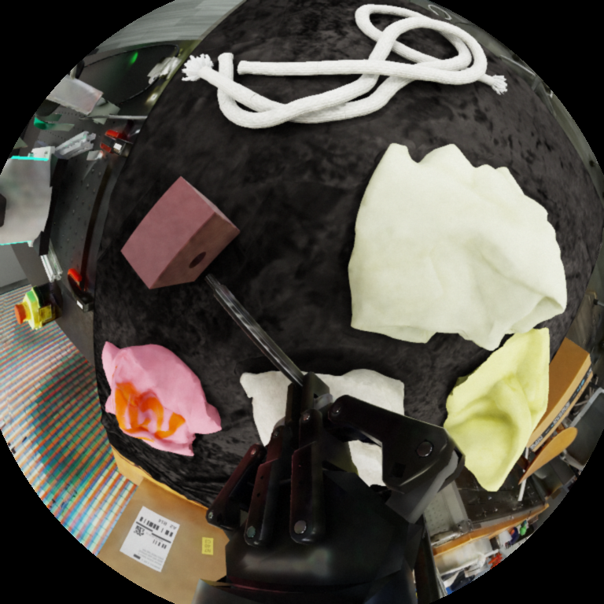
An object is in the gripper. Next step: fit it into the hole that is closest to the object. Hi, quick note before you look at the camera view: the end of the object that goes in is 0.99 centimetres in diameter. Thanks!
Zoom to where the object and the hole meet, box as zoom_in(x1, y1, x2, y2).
zoom_in(150, 240, 250, 340)
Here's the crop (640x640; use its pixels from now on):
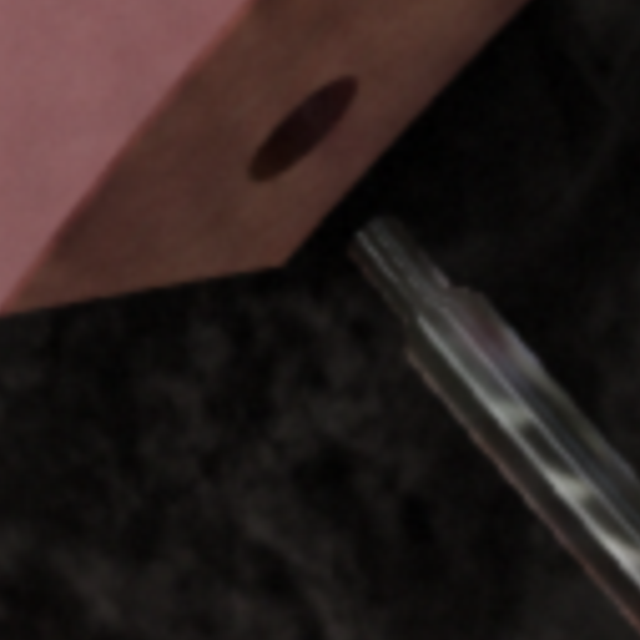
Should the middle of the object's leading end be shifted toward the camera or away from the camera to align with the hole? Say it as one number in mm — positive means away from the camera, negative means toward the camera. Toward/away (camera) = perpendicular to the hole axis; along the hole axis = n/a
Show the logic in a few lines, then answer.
Leading end at x=370, y=233, hole at x=303, y=130
Gap along the axis ≈ 13.1 mm
Pushed straight in, it lands at x=291, y=147
Its miss has a component of 4.1 px away from the camera
Scale that way ≈ 2.7 px/mm
Offset = 4.1 / 2.7 = 1.5 mm
So: -1.5
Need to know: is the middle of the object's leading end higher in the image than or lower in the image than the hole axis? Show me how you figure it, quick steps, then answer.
Leading end at x=370, y=233, hole at x=303, y=130
Gap along the axis ≈ 13.1 mm
Pushed straight in, it lands at x=291, y=147
Its miss has a component of 20.0 px down in the image
Scale that way ≈ 9.44 px/mm
Offset = 20.0 / 9.44 = 2.1 mm
So: lower
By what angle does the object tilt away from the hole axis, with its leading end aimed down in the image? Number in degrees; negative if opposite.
-4
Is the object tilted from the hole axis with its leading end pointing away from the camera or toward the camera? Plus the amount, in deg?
away, 6°
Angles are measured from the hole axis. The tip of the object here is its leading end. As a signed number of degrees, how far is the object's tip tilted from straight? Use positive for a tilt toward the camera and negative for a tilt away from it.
-6°
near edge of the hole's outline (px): x=288, y=113
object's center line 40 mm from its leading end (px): x=612, y=524
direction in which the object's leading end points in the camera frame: [-0.66, -0.75, -0.03]
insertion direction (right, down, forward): [-0.69, -0.71, -0.15]
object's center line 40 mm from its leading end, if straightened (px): x=632, y=506
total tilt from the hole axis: 7°
